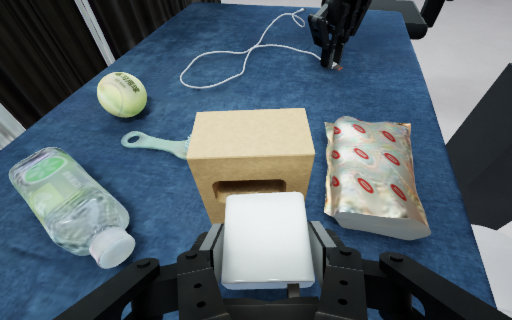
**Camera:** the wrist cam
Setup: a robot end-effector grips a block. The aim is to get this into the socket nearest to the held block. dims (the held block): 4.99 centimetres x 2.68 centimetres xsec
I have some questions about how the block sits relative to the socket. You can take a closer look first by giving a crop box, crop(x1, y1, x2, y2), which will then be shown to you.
crop(180, 120, 380, 320)
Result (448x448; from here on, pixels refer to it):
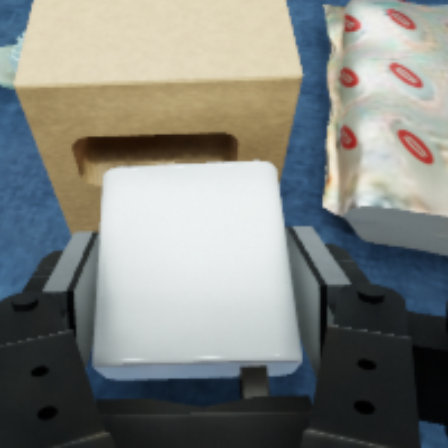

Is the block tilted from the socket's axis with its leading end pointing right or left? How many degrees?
left, 0.2°

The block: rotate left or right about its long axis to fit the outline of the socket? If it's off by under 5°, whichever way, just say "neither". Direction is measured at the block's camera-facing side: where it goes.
neither

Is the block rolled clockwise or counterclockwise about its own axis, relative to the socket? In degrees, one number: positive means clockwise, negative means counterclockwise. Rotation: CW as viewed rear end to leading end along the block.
-1.9

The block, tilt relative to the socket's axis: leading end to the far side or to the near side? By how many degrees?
near side, 6.7°

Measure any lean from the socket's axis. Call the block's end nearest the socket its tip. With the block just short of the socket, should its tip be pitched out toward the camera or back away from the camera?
Back away from the camera

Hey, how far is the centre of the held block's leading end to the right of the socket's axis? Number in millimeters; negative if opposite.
10.2

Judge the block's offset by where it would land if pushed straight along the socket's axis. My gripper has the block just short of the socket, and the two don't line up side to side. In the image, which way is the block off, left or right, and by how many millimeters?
Right, 10.2 mm

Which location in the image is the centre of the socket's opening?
[156, 160]

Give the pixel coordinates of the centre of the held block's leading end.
[190, 182]

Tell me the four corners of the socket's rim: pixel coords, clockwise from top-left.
[68, 137], [239, 131], [235, 181], [83, 186]

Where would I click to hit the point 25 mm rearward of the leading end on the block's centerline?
[193, 266]

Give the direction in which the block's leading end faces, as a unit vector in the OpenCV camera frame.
[-0.02, -0.82, 0.57]

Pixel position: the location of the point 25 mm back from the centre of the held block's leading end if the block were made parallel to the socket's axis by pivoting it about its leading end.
[193, 262]

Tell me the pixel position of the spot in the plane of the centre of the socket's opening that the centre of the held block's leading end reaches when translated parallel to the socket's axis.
[189, 156]

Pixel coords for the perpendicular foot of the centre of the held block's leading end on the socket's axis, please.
[156, 186]

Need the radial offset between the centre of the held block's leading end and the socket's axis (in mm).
10.4 mm
